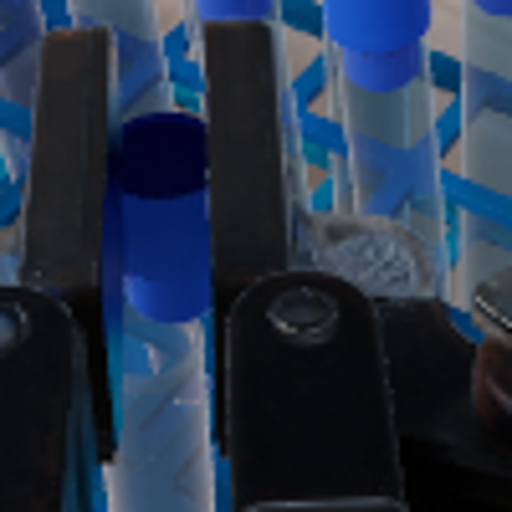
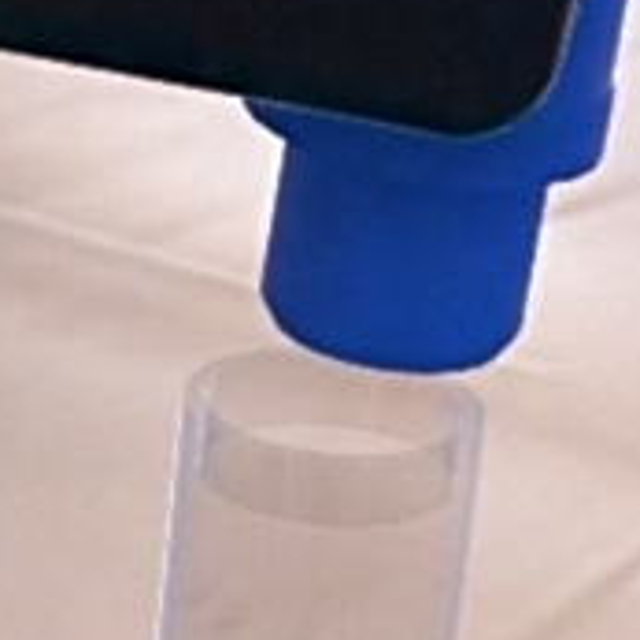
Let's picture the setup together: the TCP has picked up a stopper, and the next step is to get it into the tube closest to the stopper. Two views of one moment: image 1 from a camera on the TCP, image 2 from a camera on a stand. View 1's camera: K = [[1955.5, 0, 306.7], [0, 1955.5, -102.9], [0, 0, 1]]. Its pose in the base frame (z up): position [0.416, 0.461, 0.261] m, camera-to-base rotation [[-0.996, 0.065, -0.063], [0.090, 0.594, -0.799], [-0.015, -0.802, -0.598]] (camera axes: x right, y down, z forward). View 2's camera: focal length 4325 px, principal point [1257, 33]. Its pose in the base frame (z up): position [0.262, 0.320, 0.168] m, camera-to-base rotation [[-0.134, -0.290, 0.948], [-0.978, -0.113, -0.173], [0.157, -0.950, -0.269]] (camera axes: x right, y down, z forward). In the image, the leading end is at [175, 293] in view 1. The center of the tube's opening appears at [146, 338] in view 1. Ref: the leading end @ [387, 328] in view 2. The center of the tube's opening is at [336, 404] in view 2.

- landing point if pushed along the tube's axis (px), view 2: [375, 441]
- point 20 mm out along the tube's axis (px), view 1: [132, 201]
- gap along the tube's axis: 4.6 mm
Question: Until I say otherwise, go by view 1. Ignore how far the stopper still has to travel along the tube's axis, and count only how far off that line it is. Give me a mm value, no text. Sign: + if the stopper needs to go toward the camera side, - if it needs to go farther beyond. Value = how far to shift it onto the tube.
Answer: 1.6
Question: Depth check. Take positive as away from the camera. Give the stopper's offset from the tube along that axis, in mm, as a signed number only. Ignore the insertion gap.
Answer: +1.6
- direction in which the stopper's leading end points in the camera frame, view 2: [-0.22, 0.94, 0.26]
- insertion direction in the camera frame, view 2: [-0.16, 0.95, 0.27]
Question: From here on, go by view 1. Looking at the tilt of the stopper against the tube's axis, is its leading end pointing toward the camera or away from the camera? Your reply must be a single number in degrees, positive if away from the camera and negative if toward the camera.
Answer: -4
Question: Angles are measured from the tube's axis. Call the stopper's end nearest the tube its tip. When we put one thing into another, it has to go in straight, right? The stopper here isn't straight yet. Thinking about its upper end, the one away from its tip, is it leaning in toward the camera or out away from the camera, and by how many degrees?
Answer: Out away from the camera, 4 degrees.
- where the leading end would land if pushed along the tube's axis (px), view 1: [177, 323]
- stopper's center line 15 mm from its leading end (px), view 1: [166, 183]
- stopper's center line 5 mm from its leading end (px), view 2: [409, 205]
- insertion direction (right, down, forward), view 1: [0.01, 0.80, 0.60]
